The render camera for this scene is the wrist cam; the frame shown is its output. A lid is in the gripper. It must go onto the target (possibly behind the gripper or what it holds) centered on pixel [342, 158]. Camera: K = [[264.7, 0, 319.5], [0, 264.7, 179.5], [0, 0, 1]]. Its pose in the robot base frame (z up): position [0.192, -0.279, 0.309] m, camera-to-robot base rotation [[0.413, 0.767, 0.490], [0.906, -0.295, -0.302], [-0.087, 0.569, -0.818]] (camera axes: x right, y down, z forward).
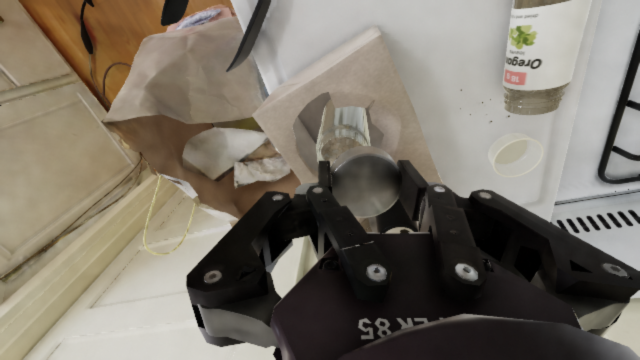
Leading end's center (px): (362, 178)
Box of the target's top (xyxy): [317, 134, 368, 179]
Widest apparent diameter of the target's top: 52 px
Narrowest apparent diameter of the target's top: 45 px
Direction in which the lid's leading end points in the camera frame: [-0.02, -0.44, 0.90]
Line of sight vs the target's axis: 30°
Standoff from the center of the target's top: 30.5 mm
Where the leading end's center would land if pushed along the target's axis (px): (360, 155)
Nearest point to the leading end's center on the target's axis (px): (341, 181)

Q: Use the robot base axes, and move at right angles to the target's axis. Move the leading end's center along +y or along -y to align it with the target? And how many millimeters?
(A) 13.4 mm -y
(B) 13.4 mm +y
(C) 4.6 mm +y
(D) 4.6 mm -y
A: A

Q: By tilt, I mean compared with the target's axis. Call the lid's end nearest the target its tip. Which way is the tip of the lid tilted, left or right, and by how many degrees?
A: Left, 7 degrees

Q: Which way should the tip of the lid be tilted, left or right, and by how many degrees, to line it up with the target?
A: Right, 7 degrees

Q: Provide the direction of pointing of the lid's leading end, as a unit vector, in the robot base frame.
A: [0.09, -0.16, -0.98]

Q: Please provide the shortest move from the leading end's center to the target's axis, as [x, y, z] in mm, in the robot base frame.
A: [-2.4, -13.4, 0.0]

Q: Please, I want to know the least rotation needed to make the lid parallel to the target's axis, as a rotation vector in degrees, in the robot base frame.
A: [9, 5, 0]

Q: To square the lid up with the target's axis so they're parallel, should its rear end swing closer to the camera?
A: No

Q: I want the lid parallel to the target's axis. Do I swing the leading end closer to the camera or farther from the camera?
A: Closer

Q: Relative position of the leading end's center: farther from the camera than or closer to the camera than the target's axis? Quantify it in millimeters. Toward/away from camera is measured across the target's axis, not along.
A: Closer, 2.3 mm

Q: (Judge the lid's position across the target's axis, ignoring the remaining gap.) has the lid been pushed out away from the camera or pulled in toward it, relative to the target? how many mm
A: pulled in toward the camera, 2.3 mm
